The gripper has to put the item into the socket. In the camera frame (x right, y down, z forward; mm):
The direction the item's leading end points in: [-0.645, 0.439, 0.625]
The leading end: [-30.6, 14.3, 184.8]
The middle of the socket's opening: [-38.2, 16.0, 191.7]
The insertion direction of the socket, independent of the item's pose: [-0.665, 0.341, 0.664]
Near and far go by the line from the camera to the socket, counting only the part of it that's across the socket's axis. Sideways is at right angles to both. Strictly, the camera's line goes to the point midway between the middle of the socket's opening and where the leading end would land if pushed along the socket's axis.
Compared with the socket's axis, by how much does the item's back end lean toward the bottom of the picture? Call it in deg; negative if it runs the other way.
-5

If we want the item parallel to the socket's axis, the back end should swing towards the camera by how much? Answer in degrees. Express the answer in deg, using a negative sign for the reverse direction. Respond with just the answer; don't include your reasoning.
3

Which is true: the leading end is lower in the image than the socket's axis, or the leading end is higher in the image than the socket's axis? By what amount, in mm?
lower, 2.0 mm
